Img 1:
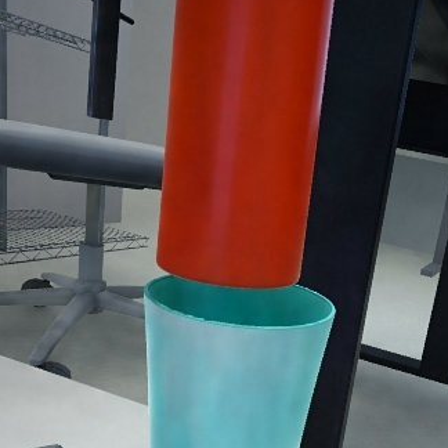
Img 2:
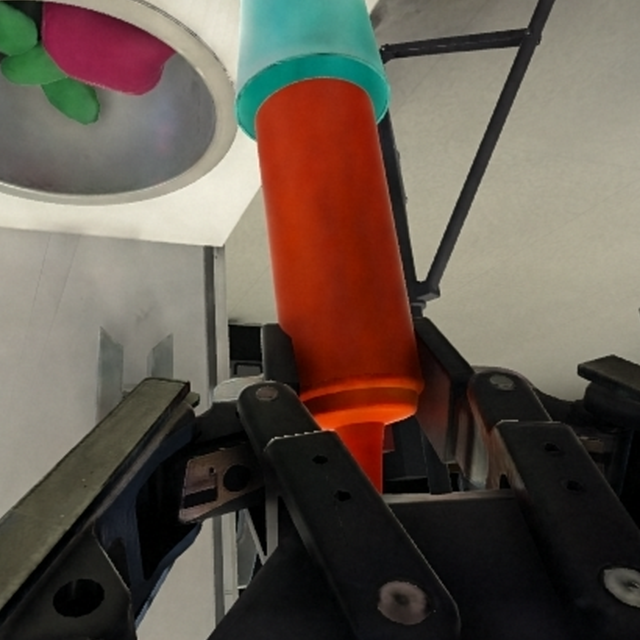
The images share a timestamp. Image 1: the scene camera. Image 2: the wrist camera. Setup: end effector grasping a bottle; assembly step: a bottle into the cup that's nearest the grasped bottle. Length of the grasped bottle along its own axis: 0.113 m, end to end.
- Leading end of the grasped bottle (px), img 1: [230, 272]
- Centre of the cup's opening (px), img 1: [244, 296]
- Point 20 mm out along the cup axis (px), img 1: [253, 221]
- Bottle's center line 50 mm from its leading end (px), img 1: [252, 67]
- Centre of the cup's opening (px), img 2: [312, 108]
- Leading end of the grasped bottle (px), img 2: [313, 115]
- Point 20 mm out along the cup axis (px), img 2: [317, 163]
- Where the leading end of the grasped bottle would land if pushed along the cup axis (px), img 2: [311, 99]
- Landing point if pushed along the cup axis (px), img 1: [227, 293]
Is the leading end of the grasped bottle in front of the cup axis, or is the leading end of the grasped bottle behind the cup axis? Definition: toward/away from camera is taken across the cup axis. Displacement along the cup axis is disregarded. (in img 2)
In front
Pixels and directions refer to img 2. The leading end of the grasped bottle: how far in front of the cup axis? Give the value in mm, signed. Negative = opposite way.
4.3
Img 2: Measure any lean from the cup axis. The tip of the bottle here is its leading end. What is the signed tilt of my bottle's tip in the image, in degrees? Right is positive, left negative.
-2°
